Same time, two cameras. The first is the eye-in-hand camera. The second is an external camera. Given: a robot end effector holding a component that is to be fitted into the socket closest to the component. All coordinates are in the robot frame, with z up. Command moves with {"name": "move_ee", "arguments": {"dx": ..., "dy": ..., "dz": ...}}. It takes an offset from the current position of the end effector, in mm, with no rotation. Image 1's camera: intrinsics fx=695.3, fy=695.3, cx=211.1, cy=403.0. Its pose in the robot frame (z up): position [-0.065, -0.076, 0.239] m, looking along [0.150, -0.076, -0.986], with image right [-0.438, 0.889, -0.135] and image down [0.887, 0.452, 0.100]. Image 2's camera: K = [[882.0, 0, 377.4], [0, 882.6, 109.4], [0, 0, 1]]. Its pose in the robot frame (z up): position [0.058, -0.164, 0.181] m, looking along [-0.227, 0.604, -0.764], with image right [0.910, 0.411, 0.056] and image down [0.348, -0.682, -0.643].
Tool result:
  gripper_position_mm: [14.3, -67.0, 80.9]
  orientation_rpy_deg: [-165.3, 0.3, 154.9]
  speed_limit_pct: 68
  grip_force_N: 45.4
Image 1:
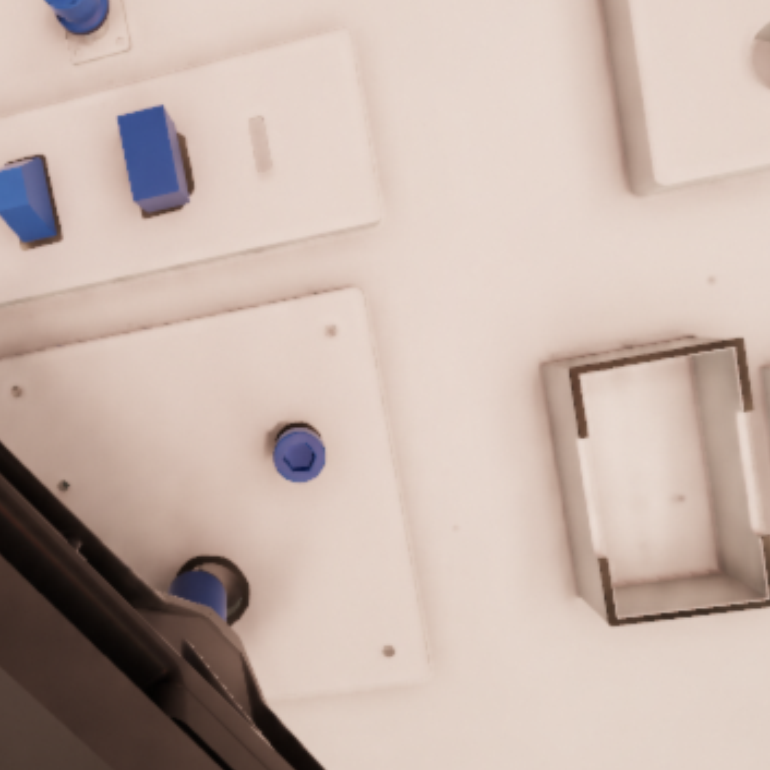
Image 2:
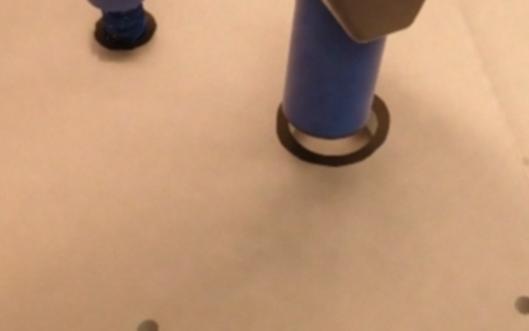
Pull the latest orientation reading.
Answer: [-165.3, 0.3, 154.9]
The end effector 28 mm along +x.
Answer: {"name": "move_ee", "arguments": {"dx": 28.0, "dy": 0.0, "dz": 0.0}}
